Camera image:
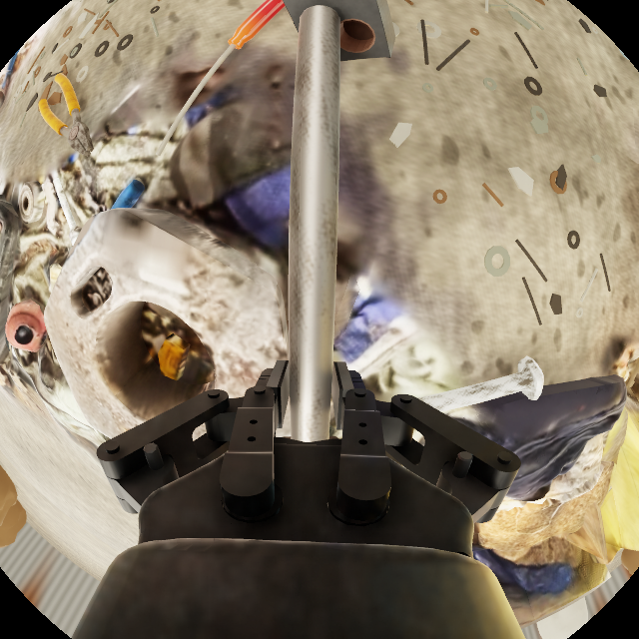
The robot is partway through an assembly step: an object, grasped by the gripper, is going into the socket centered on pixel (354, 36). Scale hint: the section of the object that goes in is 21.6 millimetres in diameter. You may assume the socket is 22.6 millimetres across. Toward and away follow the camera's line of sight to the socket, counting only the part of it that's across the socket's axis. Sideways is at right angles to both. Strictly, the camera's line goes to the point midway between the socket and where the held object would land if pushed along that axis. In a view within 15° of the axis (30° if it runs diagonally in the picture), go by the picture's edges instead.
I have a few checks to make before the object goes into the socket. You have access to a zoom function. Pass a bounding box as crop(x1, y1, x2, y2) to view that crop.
crop(190, 0, 410, 220)
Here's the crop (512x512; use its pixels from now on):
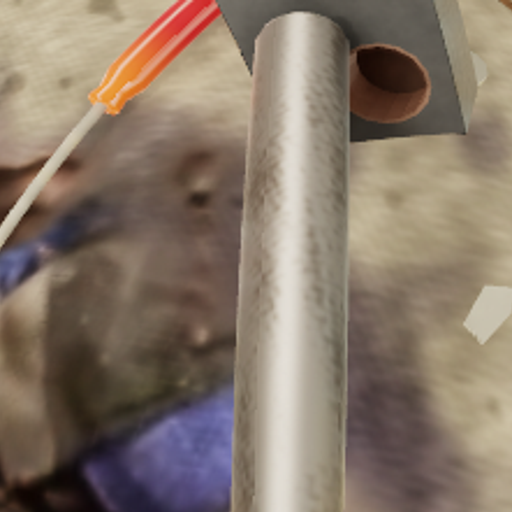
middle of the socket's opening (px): (381, 84)
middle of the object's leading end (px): (302, 38)
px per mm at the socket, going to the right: 3.9
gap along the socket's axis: 6 mm
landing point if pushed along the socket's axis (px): (308, 33)
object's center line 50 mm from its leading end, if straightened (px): (233, 102)
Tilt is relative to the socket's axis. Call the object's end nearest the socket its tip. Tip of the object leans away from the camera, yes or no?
No
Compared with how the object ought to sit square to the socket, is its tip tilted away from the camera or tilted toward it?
Toward it
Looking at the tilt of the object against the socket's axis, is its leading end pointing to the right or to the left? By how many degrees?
left, 24.3 degrees
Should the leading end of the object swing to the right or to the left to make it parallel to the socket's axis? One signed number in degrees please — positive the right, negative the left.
+24.3
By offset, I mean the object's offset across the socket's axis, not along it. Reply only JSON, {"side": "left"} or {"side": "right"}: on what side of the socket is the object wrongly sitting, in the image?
{"side": "left"}
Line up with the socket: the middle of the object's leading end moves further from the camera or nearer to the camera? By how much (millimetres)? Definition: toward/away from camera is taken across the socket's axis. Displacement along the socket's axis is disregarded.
further, 1 mm
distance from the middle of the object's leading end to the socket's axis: 23 mm
